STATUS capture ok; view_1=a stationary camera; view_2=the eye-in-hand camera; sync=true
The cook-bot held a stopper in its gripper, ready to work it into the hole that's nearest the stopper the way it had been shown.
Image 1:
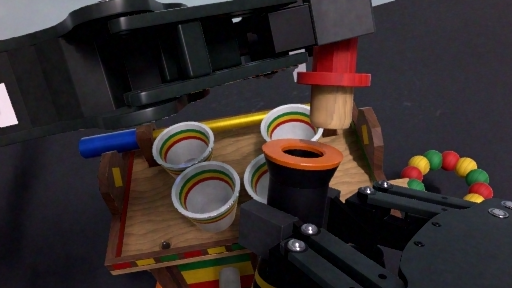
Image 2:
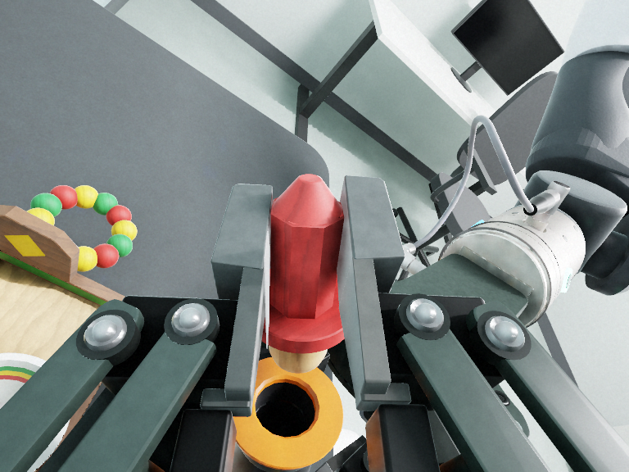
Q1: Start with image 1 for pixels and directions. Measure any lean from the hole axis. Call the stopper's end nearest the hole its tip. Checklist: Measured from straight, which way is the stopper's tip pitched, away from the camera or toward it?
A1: The tip is pitched 7° toward the camera.
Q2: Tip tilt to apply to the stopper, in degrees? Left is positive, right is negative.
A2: +4°
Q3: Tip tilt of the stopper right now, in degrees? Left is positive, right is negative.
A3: -4°
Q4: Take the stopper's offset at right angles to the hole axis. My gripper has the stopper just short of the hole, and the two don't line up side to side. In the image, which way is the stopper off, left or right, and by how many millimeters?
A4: Right, 8.0 mm
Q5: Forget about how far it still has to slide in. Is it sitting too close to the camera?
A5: No
